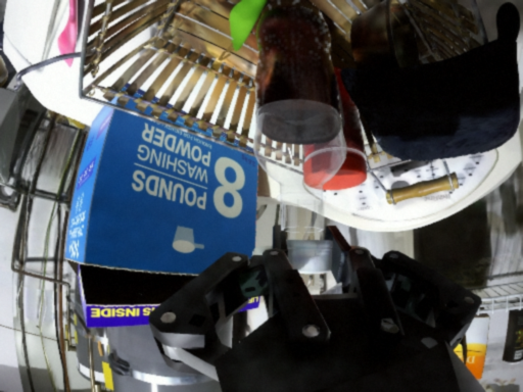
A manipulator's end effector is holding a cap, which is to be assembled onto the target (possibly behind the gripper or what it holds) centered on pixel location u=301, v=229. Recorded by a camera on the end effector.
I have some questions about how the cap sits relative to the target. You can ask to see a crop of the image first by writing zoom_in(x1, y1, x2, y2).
zoom_in(250, 180, 360, 290)
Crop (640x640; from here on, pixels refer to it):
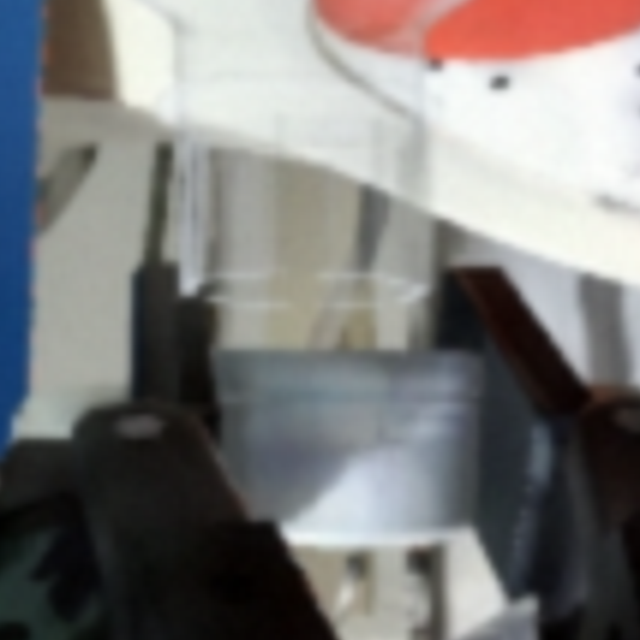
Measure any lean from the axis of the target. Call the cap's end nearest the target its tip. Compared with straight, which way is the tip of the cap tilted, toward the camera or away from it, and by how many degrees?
Toward the camera, 4°
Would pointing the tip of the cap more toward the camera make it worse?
Yes
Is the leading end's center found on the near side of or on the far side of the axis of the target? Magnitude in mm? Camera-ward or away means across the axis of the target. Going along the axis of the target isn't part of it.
Hard to tell from this view: somewhere between 2.0 mm to the near side and 16.0 mm to the far side. A closer look or another angle would help.
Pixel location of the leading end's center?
(337, 353)
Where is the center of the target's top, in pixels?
(302, 291)
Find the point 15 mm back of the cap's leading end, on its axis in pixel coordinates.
(333, 491)
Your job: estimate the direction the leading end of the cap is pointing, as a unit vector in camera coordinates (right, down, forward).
[0.04, -0.98, 0.20]
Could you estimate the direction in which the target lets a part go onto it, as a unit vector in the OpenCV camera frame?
[0.05, -0.96, 0.27]
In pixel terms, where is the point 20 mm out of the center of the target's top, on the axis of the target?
(297, 485)
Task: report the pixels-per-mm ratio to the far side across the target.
1.4
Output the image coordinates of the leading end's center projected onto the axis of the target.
(301, 345)
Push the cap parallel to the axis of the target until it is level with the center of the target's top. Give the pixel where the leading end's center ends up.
(338, 301)
